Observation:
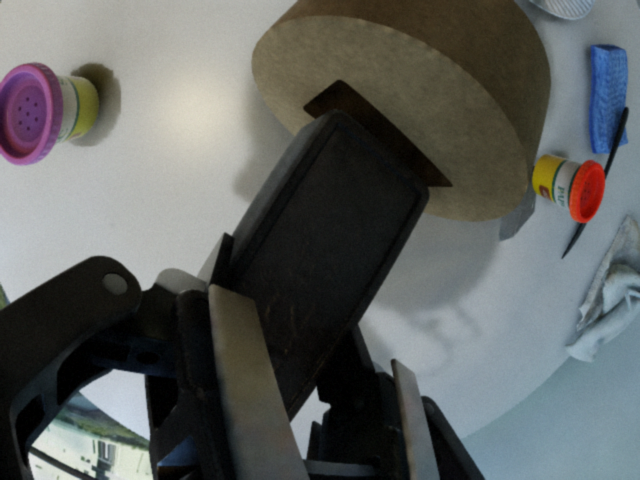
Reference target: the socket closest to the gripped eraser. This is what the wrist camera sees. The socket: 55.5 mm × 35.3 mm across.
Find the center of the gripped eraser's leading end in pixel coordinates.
(369, 153)
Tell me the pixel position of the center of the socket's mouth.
(376, 143)
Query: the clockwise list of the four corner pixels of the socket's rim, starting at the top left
(300, 108), (340, 77), (455, 187), (397, 186)
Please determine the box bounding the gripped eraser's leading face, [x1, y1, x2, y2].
[308, 104, 432, 188]
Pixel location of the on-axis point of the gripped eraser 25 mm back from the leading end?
(336, 207)
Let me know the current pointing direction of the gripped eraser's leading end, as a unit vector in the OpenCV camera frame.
[0.52, -0.85, 0.05]
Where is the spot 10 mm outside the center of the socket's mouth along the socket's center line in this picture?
(363, 164)
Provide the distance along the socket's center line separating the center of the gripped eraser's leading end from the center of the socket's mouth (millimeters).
3
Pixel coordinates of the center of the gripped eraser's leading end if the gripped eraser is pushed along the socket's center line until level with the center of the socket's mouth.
(372, 148)
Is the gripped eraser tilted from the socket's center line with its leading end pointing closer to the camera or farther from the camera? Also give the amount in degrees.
1 degree closer
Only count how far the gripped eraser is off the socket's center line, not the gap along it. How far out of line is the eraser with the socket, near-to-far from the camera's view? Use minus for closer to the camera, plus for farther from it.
+6 mm
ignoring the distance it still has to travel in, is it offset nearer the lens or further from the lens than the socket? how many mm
further from the lens, 6 mm
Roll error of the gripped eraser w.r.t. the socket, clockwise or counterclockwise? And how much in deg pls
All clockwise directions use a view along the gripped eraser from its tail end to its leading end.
0 degrees
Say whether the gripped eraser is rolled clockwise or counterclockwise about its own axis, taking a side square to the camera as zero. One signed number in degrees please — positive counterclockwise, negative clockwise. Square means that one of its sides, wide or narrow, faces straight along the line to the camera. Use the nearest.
-23
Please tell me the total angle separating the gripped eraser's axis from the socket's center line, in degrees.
1
